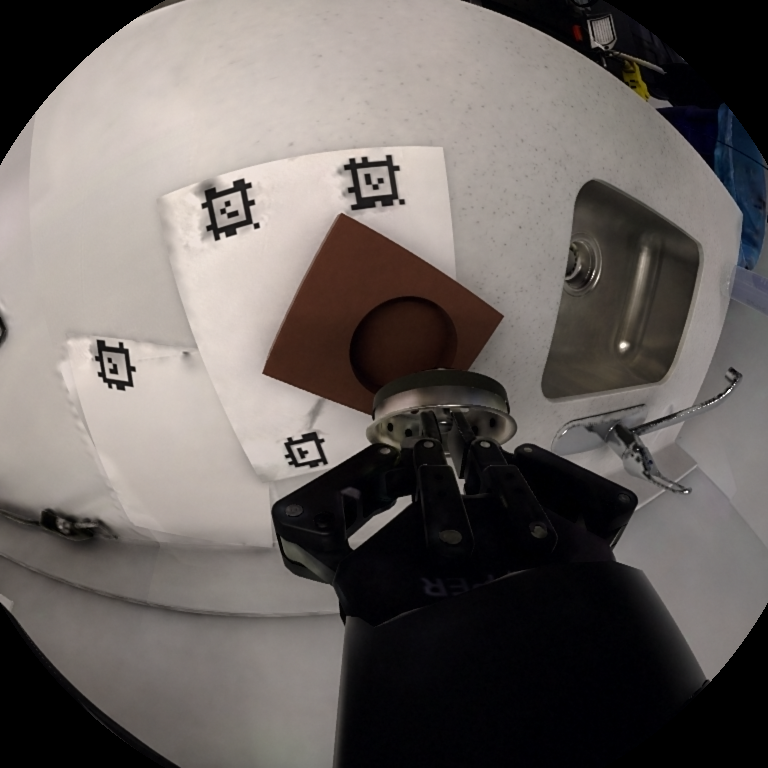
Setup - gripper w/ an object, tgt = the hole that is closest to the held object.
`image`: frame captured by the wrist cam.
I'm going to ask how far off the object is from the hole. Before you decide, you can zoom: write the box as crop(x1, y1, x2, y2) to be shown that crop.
crop(260, 230, 530, 500)
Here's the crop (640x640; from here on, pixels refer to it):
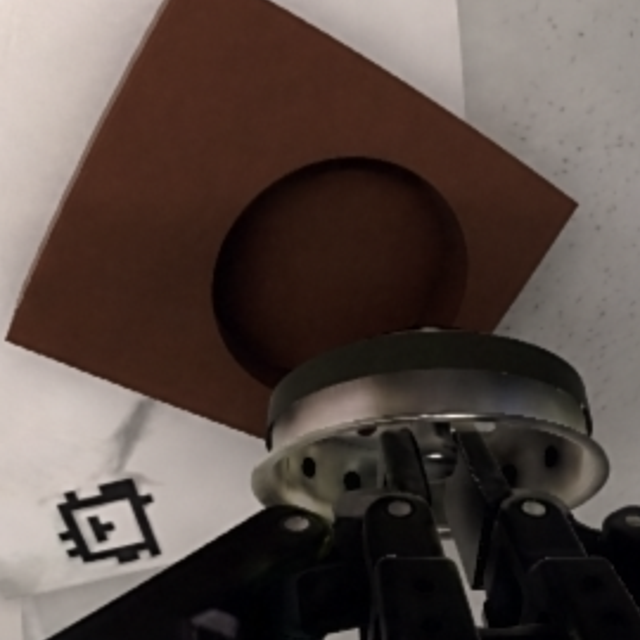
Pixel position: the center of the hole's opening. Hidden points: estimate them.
(345, 287)
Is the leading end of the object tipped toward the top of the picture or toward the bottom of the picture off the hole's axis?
up
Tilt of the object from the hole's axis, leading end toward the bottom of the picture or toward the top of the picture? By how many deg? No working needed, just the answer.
up, 30.8 deg
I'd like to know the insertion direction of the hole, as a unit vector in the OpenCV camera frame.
[-0.21, -0.49, 0.85]
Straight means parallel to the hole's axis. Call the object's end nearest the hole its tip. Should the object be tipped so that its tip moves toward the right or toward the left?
Its tip should move toward the left.
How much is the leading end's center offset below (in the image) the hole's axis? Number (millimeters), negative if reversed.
+4
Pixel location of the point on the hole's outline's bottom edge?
(341, 400)
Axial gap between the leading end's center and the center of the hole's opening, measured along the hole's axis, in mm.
44 mm
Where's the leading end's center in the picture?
(426, 371)
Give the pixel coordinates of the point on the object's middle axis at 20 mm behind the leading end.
(429, 446)
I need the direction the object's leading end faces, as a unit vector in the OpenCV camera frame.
[0.04, -0.87, 0.49]
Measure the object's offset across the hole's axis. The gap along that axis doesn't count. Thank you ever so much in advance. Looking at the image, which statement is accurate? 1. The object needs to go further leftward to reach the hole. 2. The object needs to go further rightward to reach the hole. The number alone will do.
1
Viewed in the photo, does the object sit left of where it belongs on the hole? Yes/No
No
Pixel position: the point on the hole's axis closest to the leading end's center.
(394, 360)
